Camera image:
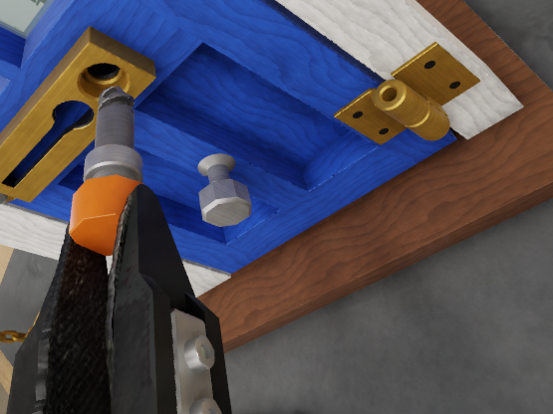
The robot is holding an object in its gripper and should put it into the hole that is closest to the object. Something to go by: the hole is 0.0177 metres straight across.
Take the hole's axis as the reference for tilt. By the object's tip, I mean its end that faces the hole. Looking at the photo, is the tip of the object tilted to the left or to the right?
To the right.

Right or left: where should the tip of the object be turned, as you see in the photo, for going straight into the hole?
left

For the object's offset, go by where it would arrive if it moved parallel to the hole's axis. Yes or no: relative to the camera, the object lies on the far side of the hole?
No

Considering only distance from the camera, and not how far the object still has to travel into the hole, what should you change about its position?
Move it farther from the camera

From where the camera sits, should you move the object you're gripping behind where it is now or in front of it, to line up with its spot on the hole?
Behind

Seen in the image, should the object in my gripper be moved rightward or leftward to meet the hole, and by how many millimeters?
Leftward, 4.6 mm
